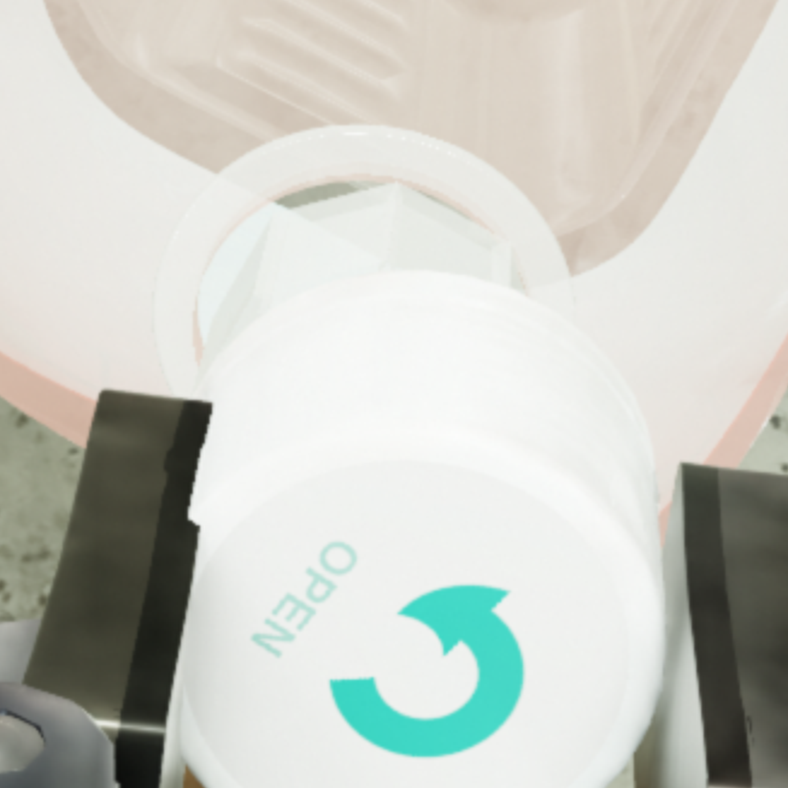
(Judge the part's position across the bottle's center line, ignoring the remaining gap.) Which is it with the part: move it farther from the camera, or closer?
Move it farther from the camera, 3.9 mm.
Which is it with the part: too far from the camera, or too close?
Too close to the camera, 3.9 mm.
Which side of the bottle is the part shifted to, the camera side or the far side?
The camera side, 3.9 mm.
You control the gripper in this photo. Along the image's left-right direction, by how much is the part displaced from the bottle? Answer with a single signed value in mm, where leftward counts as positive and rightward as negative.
-3.6 mm
